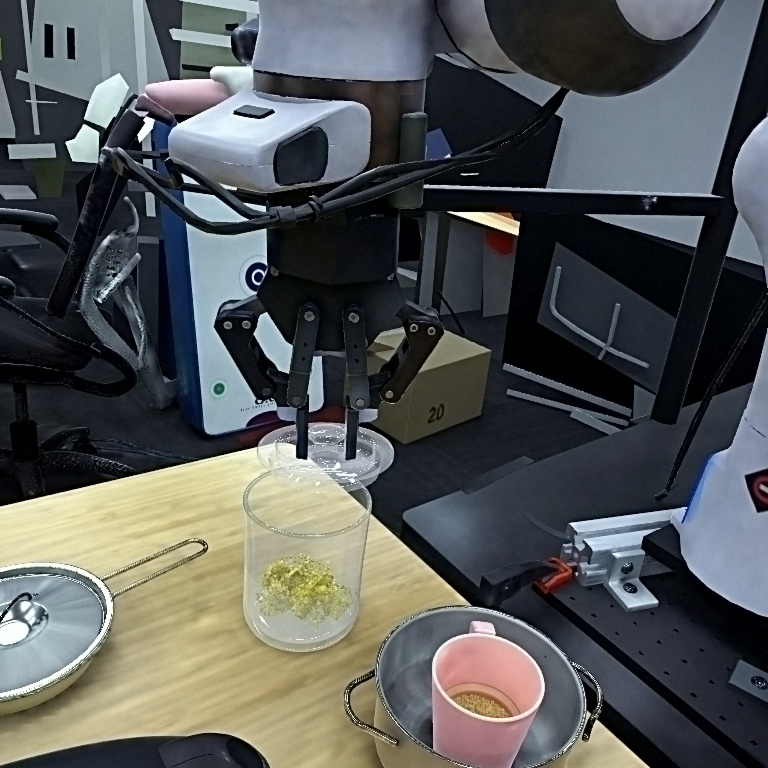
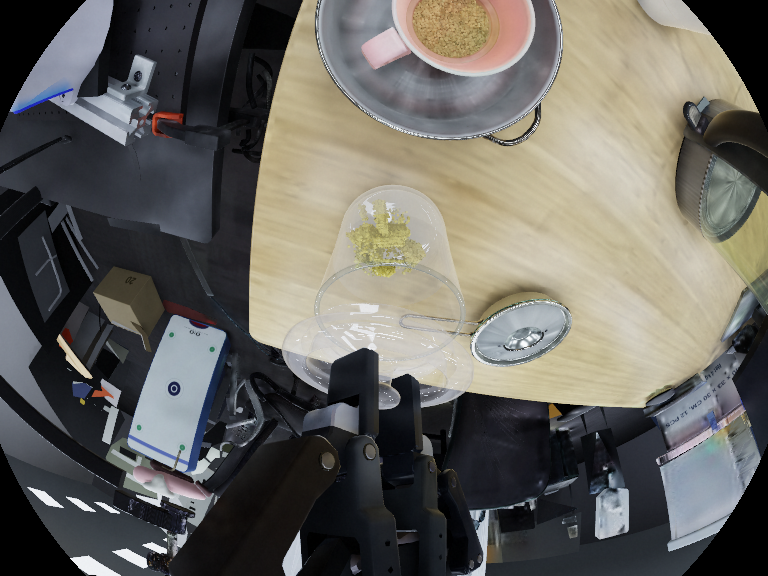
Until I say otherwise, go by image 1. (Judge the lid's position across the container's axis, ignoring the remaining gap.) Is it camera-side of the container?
Yes.

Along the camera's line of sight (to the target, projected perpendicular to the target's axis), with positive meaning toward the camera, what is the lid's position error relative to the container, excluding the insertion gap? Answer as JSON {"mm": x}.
{"mm": 2.9}

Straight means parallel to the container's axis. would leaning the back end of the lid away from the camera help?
no

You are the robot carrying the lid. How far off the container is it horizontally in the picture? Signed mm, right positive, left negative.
+10.0 mm

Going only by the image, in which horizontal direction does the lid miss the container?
Rightward

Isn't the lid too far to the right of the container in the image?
Yes

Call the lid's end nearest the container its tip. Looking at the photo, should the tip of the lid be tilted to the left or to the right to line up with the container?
To the left.
